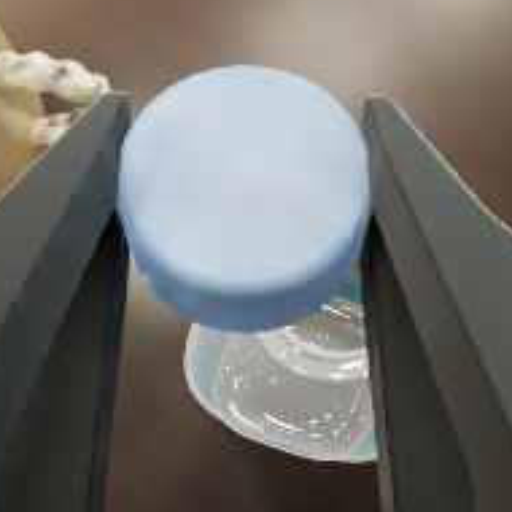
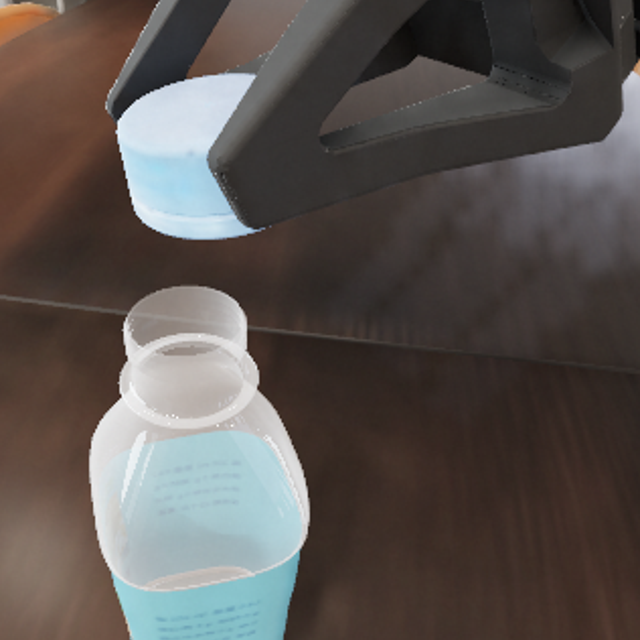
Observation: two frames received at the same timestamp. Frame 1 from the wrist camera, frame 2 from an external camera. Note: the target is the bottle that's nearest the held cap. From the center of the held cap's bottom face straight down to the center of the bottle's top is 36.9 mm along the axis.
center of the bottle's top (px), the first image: (342, 277)
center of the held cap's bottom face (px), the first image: (245, 222)
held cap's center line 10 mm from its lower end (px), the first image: (244, 191)
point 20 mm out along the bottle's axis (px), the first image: (353, 249)
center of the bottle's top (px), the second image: (184, 320)
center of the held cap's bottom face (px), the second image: (222, 190)
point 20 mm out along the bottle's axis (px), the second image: (178, 240)
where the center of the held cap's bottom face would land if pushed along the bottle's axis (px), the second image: (228, 357)
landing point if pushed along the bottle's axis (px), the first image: (249, 280)
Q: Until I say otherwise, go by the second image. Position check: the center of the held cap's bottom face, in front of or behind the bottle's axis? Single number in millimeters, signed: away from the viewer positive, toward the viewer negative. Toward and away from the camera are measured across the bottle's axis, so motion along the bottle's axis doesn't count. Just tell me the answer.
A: -13.1
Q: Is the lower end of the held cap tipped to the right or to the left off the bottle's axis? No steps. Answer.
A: right
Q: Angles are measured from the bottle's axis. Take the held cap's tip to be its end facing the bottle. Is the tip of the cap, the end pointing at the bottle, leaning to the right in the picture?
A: Yes
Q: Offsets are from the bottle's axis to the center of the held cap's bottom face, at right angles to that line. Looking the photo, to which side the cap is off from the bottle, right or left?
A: Right
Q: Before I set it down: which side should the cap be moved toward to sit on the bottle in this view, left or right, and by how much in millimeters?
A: Left, 8.6 millimeters
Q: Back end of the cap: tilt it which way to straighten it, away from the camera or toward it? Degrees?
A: Away from the camera, 3.5°
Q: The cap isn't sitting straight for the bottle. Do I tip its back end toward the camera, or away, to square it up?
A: Away
